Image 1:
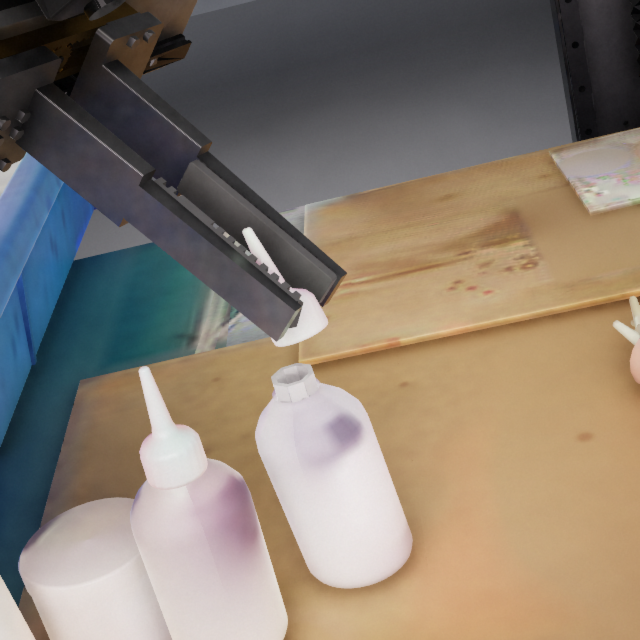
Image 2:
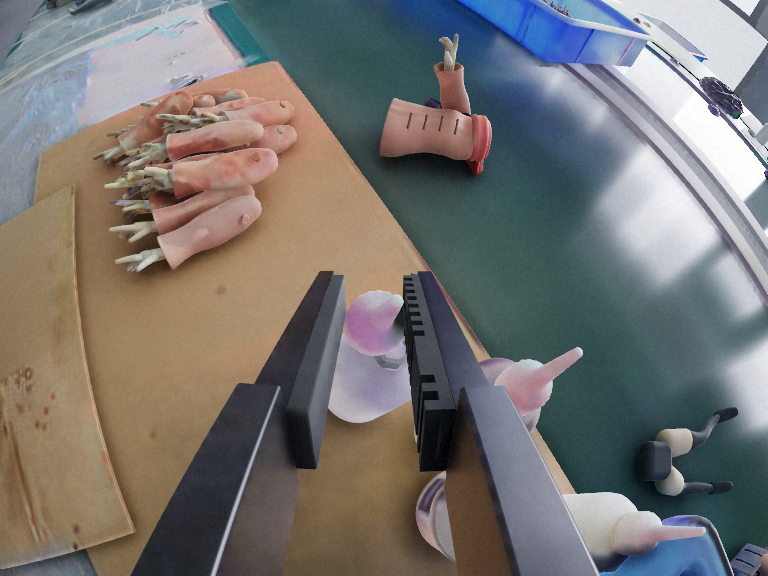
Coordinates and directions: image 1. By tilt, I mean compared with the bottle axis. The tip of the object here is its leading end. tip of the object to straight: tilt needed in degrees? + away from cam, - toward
+8°
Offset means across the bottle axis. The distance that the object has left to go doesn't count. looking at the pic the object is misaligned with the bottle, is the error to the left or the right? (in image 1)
to the right
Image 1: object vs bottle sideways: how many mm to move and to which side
6 mm, left
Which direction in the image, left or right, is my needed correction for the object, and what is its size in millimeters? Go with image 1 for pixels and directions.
Left, 6 mm
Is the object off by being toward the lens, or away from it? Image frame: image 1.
Away from the lens, 5 mm.
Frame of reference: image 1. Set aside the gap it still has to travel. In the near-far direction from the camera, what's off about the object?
It's too far from the camera.
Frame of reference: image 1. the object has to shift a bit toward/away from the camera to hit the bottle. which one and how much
toward, 5 mm
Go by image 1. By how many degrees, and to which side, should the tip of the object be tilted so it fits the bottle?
11° to the left
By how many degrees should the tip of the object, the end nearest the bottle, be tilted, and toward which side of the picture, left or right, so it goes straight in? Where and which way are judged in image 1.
11° to the left
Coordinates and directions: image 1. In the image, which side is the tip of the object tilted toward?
Right
